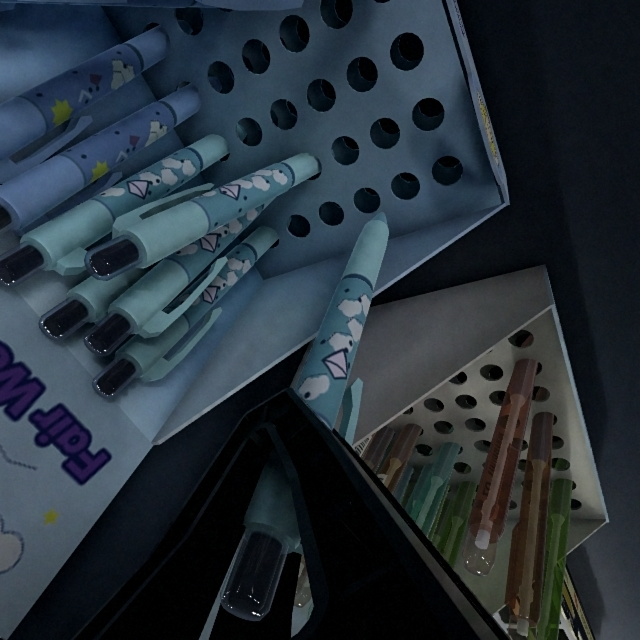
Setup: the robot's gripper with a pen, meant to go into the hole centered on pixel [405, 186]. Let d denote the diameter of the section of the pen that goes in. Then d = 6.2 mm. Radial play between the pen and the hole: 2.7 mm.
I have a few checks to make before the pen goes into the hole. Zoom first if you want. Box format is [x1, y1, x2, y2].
[320, 140, 450, 270]
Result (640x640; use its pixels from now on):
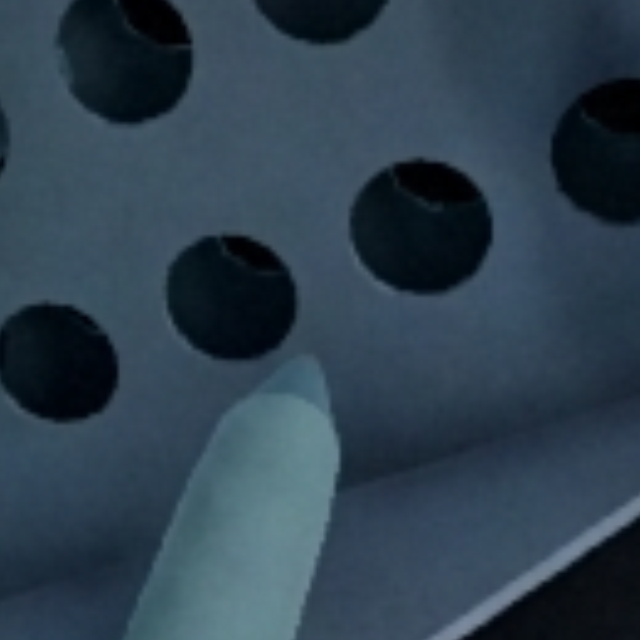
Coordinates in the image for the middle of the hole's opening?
(419, 230)
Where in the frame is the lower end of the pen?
(305, 367)
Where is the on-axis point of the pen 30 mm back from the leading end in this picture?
(236, 564)
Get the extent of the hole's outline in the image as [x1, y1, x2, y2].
[347, 159, 491, 298]
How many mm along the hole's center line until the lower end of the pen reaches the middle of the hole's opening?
18.3 mm
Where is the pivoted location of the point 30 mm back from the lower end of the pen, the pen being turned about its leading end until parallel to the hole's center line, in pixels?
(237, 554)
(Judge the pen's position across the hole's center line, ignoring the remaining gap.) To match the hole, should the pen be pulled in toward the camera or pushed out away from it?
Pulled in
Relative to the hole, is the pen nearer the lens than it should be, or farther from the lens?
Farther
